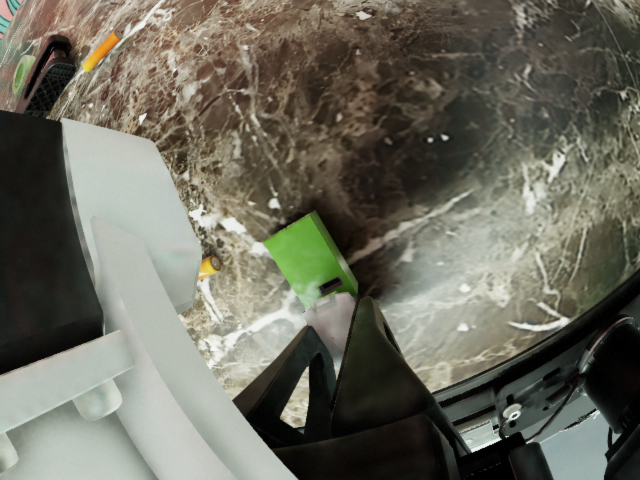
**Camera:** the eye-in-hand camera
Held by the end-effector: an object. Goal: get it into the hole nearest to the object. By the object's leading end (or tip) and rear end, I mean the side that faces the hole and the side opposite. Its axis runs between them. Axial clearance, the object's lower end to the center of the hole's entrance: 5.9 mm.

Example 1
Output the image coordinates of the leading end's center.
(327, 296)
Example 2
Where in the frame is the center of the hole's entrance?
(330, 285)
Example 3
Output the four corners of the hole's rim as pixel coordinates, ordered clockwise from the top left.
(318, 286), (338, 277), (342, 284), (322, 294)
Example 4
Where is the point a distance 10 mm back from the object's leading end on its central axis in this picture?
(324, 305)
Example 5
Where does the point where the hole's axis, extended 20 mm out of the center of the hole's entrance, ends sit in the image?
(324, 304)
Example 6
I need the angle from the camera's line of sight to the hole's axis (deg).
25
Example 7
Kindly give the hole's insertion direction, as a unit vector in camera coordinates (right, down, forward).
[0.16, -0.25, 0.96]
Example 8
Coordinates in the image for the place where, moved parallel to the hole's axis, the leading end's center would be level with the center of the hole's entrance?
(329, 291)
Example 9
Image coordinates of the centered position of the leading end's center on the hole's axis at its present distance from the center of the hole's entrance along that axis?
(328, 290)
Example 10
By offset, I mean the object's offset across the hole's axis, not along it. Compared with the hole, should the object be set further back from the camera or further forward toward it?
Further forward
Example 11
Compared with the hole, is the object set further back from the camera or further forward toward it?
Further back
